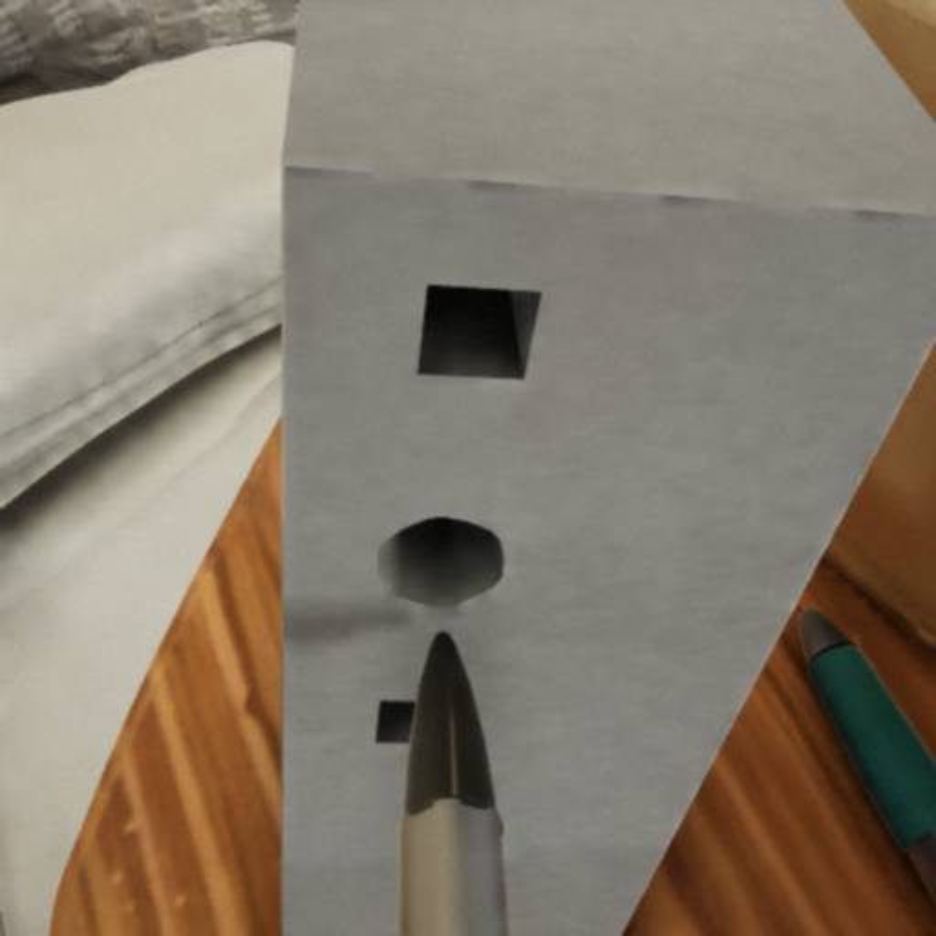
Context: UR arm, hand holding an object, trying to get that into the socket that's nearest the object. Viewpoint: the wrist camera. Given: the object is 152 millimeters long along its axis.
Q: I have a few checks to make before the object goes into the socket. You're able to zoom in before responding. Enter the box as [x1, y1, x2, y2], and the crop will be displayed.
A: [220, 386, 770, 936]
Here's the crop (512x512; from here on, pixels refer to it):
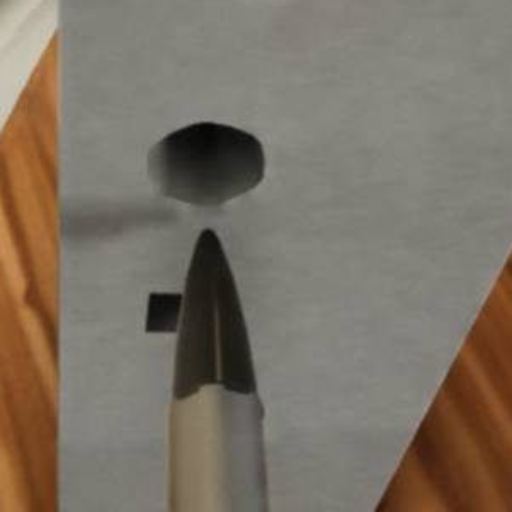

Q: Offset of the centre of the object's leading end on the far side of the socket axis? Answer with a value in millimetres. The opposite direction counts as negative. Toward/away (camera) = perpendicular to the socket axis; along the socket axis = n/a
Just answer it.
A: 6.3

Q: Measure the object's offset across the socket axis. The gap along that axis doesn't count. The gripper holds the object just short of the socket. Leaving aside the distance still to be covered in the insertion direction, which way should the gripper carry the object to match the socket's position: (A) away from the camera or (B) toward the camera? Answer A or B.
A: B

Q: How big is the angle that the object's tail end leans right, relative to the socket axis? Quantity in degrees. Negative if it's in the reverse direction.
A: -1

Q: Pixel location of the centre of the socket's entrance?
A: (206, 166)

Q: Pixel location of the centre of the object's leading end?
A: (207, 233)

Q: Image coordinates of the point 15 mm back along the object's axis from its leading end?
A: (213, 372)

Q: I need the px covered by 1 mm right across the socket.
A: 10.4

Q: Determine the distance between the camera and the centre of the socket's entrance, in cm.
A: 9.8 cm

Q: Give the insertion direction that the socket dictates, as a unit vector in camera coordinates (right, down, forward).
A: [-0.06, -0.70, 0.71]

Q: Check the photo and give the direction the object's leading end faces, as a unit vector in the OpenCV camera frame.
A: [-0.05, -0.70, 0.71]

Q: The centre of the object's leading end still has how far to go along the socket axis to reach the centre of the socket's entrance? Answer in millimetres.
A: 3.3 mm

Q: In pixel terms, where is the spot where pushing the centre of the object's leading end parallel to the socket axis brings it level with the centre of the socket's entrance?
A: (206, 206)
